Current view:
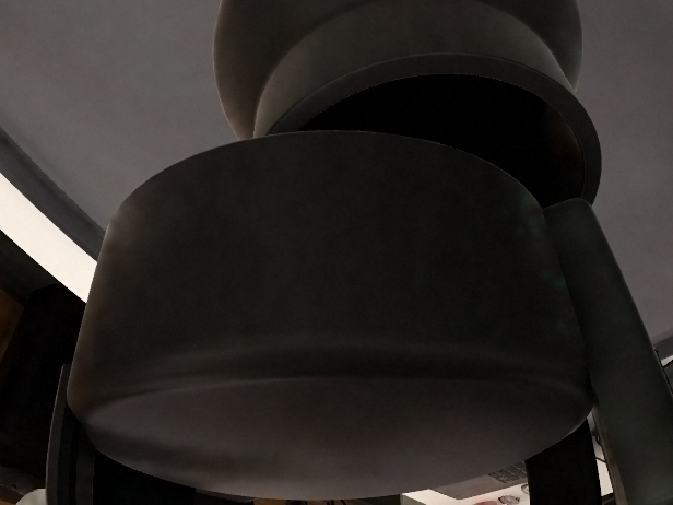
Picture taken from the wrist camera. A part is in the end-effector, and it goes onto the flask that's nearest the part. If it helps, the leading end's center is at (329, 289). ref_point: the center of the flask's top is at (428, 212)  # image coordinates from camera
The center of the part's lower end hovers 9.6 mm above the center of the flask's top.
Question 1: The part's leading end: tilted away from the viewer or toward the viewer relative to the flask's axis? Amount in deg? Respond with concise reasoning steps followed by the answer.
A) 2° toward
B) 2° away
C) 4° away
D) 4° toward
If it were straight, the part would be seen about 55° from end-on
It's seen about 59° from end-on
Its tail end leans 59 - 55 = 4° away from the viewer, so its leading end points toward the viewer
Answer: D

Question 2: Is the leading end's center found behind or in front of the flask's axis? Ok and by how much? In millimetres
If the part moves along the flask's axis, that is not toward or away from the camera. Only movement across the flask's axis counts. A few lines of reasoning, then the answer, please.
Leading end at (329, 289), flask at (428, 212)
Gap along the axis ≈ 9.6 mm
Pushed straight on, it lands at (328, 236)
Its miss has a component of 14.5 px away from the viewer
Scale that way ≈ 4.61 px/mm
Offset = 14.5 / 4.61 = 3.1 mm
Answer: 3.1 mm behind

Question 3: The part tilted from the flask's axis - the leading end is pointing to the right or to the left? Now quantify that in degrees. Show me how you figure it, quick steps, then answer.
Leading end at (329, 289)
20 mm back along its center line: (335, 432)
If it were straight, that would be at (331, 428)
The difference has a component of 2.9 px to the right
At about 8.76 px/mm, that's 2.9 / 8.76 = 0.3 mm
Its tail end leans asin(0.3 / 20) = 1° that way, so its leading end points to the left
Answer: 1° left

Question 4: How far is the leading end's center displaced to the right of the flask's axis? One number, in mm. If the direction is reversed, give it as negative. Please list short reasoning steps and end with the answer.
Leading end at (329, 289), flask at (428, 212)
Gap along the axis ≈ 9.6 mm
Pushed straight on, it lands at (328, 236)
Its miss has a component of 102.3 px to the left
Scale that way ≈ 6.99 px/mm
Offset = 102.3 / 6.99 = 14.6 mm
Answer: -14.6

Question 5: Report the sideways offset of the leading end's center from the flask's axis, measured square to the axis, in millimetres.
15.0
